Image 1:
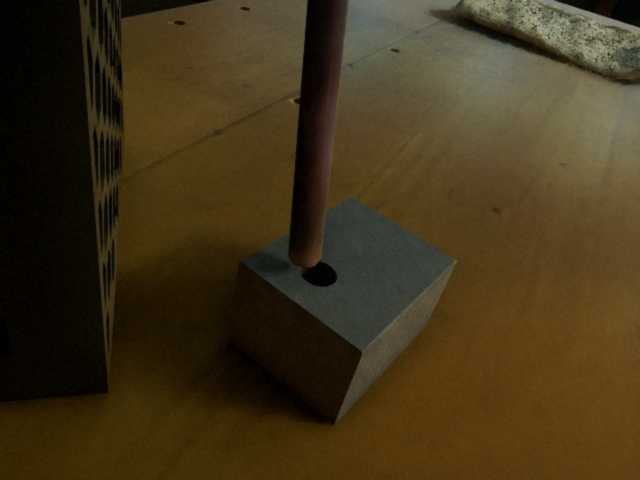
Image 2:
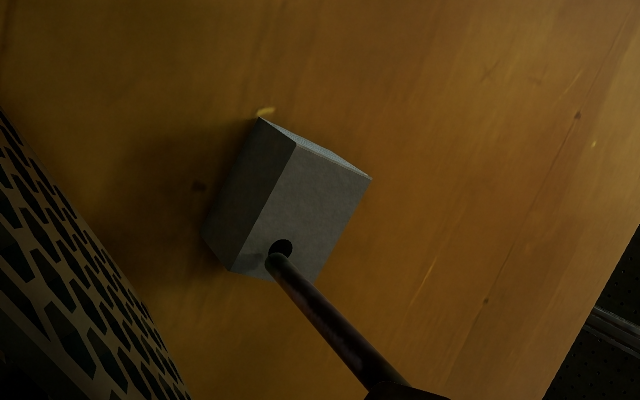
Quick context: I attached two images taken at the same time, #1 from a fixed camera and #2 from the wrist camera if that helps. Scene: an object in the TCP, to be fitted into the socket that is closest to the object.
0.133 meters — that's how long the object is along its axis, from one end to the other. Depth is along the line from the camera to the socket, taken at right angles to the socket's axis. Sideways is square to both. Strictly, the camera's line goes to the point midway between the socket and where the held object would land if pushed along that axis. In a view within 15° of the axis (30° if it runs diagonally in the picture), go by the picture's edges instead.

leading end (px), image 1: [303, 261]
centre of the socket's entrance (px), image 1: [318, 273]
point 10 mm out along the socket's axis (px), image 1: [325, 246]
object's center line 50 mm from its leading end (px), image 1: [320, 75]
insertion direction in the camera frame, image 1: [-0.20, 0.77, 0.61]
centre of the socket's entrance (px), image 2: [280, 250]
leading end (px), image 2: [274, 261]
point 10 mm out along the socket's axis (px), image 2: [292, 263]
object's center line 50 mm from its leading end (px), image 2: [325, 318]
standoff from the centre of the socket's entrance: 0.0038 m
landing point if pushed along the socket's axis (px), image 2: [269, 256]
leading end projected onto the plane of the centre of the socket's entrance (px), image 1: [301, 272]
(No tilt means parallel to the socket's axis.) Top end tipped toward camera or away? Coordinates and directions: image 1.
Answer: away
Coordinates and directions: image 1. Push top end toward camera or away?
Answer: toward
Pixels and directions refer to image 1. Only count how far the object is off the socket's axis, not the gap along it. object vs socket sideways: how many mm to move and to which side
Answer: 4.8 mm, right
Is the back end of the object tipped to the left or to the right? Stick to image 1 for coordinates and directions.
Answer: left
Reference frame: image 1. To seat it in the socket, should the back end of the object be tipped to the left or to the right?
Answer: right
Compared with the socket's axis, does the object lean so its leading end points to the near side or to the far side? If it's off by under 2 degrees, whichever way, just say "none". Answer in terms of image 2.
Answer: far side
